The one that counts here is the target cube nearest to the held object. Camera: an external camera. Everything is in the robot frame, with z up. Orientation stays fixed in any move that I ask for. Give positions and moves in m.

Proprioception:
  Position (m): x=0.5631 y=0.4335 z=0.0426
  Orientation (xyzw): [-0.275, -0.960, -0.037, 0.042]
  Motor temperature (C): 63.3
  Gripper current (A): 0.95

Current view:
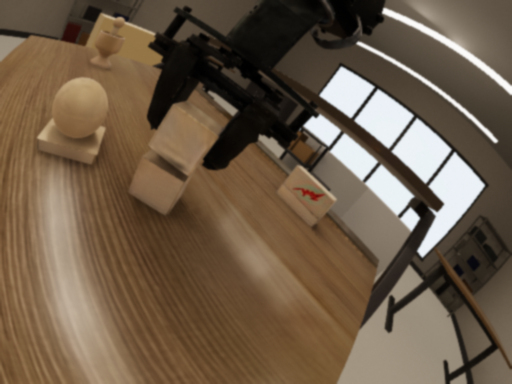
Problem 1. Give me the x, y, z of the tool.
x=0.5631 y=0.4335 z=0.0426
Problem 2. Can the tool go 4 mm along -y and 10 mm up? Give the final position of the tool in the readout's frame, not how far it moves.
x=0.5631 y=0.4295 z=0.0526
